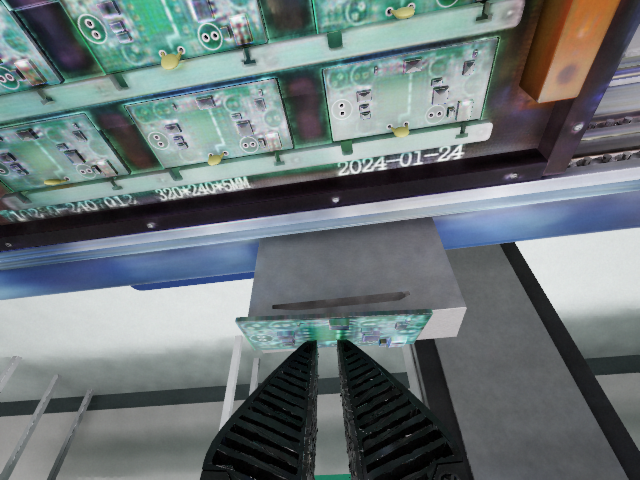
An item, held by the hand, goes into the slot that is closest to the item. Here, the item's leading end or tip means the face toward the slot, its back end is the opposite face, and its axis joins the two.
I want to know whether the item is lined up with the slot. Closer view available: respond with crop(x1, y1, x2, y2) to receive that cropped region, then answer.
crop(150, 180, 450, 480)
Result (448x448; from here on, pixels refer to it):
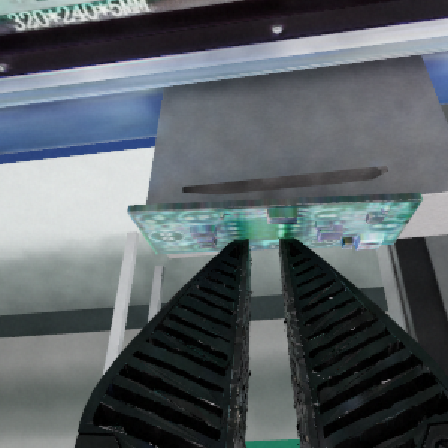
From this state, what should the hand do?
Tilt the item's back end 6° left and 8° away from the camera, pivoting on its leading end. Shift the item 7.5 mm right and 24.4 mm away from the camera. Then push it straight in.
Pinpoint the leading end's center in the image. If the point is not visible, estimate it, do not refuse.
(274, 249)
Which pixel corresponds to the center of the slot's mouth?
(282, 182)
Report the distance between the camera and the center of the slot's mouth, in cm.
15.5 cm
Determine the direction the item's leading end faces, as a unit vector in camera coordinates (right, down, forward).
[0.04, 0.59, 0.81]
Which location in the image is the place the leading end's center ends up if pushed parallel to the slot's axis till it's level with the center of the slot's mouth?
(277, 259)
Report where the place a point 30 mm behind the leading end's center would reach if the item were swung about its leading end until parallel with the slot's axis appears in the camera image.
(257, 196)
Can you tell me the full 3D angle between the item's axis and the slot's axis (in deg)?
10°
